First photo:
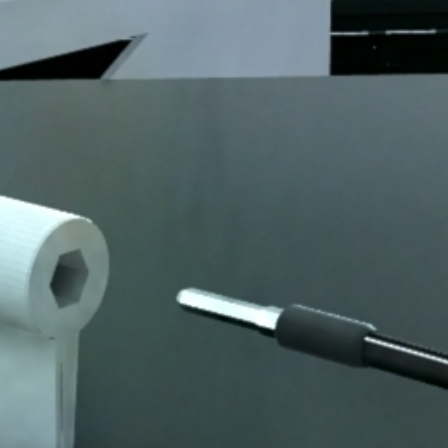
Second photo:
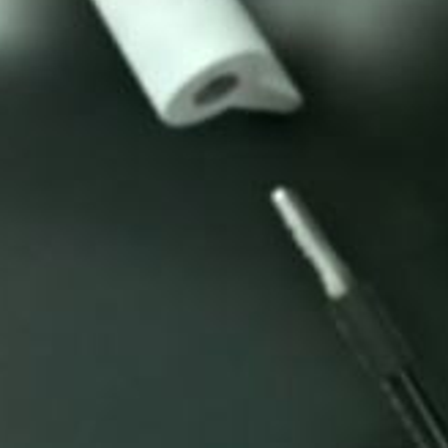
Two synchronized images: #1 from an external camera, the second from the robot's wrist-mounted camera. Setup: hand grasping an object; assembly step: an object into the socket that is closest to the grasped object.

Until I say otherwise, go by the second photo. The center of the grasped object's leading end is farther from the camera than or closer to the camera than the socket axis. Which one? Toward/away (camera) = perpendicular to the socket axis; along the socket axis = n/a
Closer
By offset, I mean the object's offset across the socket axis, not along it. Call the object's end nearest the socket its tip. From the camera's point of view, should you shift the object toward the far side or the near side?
The far side
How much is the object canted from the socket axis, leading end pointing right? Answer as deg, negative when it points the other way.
0
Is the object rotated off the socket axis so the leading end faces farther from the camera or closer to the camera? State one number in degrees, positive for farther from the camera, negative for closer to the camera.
0
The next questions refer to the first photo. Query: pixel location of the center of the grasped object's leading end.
(181, 297)
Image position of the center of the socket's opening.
(69, 278)
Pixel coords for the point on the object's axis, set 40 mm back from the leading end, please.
(391, 355)
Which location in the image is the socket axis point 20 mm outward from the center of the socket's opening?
(164, 304)
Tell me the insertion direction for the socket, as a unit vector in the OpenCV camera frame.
[-0.77, -0.21, 0.60]
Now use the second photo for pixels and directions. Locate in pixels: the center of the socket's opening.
(217, 89)
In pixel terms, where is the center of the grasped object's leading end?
(280, 191)
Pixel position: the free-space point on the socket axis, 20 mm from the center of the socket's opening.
(272, 180)
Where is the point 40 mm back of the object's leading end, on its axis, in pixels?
(406, 395)
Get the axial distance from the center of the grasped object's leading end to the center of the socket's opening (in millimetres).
23 mm
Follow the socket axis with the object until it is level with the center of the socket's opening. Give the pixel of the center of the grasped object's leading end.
(215, 85)
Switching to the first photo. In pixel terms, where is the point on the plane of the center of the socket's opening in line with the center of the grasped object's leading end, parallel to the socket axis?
(72, 268)
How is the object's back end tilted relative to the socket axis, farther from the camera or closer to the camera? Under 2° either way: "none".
none
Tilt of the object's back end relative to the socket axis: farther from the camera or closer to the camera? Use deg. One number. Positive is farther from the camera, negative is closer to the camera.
0
